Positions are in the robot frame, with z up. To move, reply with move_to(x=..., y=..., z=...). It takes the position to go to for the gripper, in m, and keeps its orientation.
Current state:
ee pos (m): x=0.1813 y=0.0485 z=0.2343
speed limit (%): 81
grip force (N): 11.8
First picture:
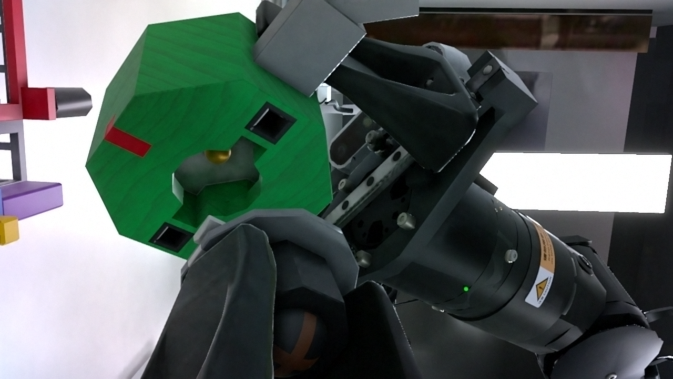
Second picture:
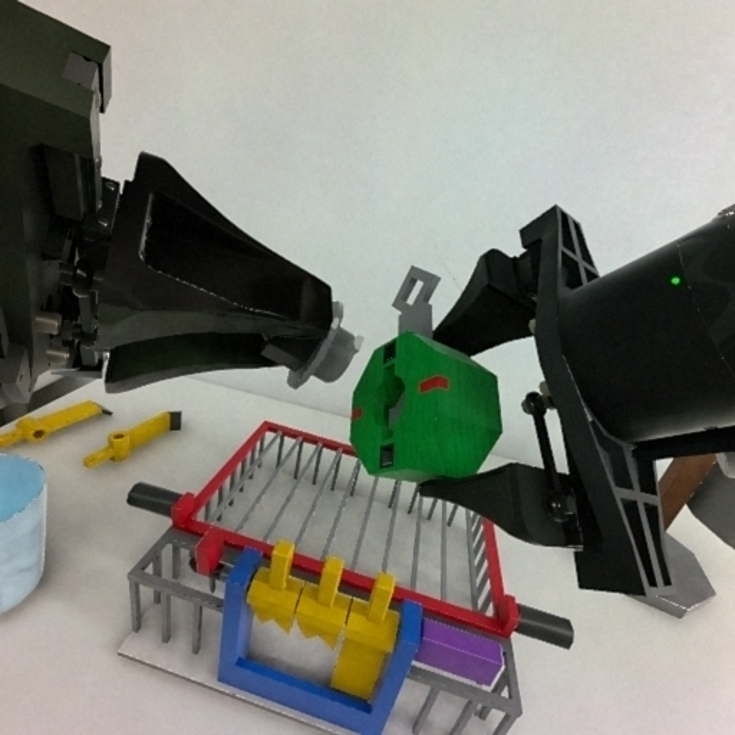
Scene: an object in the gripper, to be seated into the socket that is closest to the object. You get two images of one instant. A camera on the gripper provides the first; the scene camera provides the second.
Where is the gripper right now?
x=0.1813 y=0.0485 z=0.2343
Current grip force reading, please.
11.8 N
